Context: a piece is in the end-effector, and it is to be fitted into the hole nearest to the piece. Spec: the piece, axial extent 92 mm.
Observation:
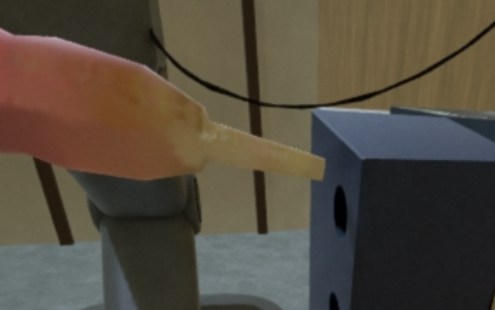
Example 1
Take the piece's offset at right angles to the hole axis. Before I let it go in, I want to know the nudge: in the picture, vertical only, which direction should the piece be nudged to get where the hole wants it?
Down
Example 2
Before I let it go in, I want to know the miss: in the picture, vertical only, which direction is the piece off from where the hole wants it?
Up
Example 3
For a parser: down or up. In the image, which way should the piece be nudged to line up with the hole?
down
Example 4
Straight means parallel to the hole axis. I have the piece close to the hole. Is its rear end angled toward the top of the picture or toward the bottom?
Top
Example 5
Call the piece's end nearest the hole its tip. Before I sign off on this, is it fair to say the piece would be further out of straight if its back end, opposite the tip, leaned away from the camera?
Yes
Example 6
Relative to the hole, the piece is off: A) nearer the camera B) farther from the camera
A
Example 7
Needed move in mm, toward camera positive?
-2 mm
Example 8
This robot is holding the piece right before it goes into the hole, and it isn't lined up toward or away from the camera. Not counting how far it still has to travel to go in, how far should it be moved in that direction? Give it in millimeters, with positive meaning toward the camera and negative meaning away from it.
-2 mm
